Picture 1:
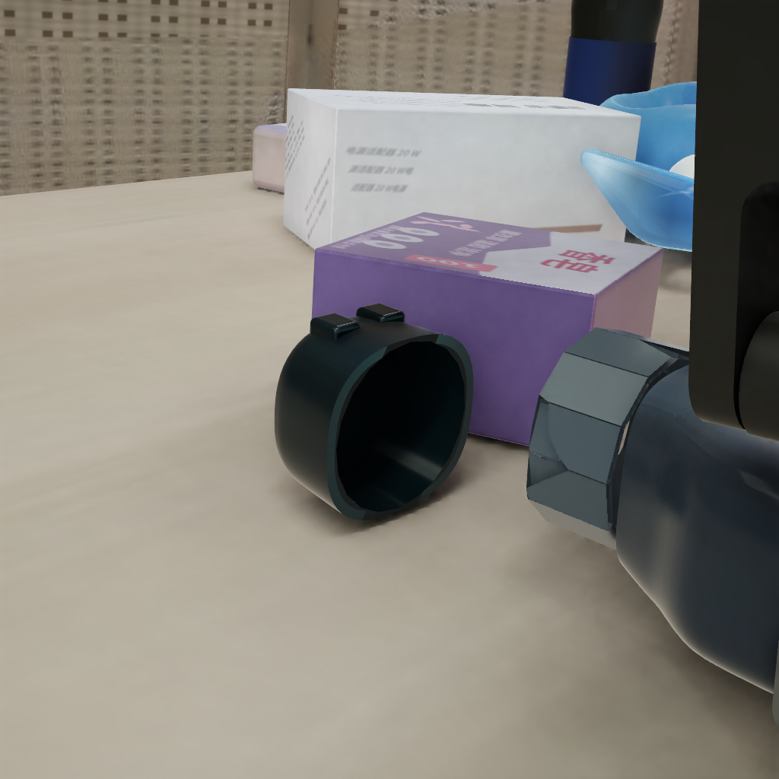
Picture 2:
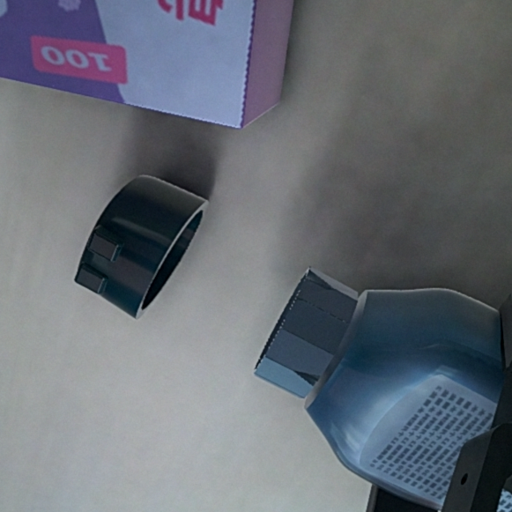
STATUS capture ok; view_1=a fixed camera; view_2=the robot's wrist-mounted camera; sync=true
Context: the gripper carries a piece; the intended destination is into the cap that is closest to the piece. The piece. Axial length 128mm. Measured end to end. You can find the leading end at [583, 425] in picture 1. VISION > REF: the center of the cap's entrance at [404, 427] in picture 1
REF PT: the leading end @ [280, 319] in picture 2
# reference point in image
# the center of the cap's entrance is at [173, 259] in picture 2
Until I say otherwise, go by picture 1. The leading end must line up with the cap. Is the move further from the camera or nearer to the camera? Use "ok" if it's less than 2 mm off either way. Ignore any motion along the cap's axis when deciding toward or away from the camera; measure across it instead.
ok
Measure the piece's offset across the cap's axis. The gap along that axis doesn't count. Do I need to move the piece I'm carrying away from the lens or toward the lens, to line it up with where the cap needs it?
I need to move it toward the lens.
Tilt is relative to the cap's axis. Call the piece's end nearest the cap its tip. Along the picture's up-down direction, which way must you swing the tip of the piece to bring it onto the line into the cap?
Upward
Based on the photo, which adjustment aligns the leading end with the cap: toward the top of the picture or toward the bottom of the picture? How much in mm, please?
down, 13 mm
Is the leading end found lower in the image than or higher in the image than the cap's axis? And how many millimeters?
higher, 13 mm
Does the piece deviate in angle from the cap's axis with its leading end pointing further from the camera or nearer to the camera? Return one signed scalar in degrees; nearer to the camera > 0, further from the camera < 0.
1
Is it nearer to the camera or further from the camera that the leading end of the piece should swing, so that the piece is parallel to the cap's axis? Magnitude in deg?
further, 1 degree
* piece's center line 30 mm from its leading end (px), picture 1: [745, 479]
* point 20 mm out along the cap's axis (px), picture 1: [482, 463]
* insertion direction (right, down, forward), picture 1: [-0.69, -0.30, 0.65]
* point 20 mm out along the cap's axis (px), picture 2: [232, 292]
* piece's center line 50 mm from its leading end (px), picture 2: [426, 397]
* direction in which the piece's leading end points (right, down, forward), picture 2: [-0.86, -0.48, -0.16]
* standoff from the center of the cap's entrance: 35 mm
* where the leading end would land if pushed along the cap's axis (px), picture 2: [167, 257]
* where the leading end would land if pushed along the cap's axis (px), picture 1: [435, 366]
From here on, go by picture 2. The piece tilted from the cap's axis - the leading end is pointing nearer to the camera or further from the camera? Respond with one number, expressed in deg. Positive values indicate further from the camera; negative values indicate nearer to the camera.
3
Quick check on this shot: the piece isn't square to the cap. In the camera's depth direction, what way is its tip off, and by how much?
Away from the camera, 3°
